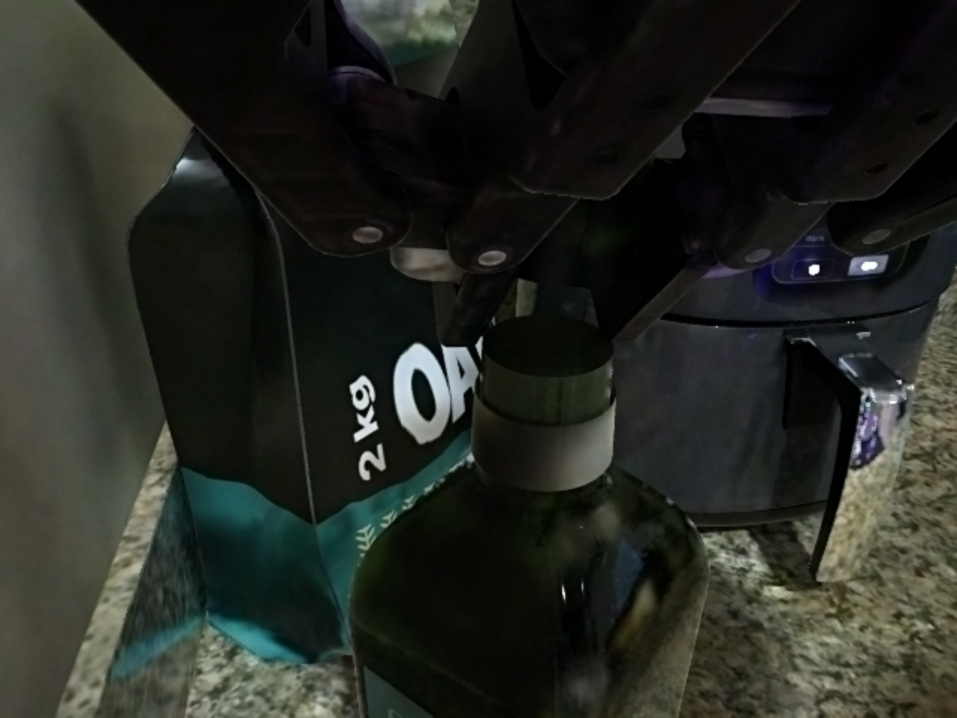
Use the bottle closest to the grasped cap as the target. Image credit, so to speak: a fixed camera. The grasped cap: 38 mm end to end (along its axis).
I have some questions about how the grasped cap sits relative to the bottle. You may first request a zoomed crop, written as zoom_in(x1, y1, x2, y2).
zoom_in(420, 210, 670, 460)
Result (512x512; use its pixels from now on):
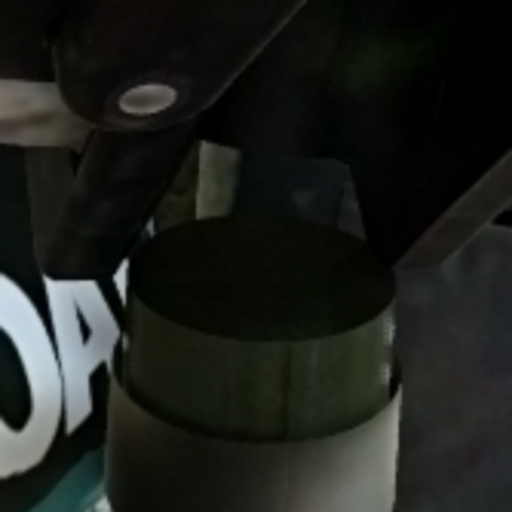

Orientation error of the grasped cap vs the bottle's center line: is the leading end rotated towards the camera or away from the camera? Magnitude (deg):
towards, 1°

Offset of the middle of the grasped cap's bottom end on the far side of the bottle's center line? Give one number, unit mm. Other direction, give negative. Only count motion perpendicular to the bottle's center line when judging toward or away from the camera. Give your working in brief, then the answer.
Leading end at [274, 92], bottle at [261, 273]
Gap along the axis ≈ 19.6 mm
Pushed straight on, it lands at [263, 274]
Its miss has a component of 1.1 px towards the camera
Scale that way ≈ 4.68 px/mm
Offset = 1.1 / 4.68 = 0.2 mm
So: -0.2

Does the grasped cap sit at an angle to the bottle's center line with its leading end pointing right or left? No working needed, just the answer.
left
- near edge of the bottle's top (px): [256, 342]
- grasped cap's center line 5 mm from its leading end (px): [281, 42]
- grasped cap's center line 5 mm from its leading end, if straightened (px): [277, 42]
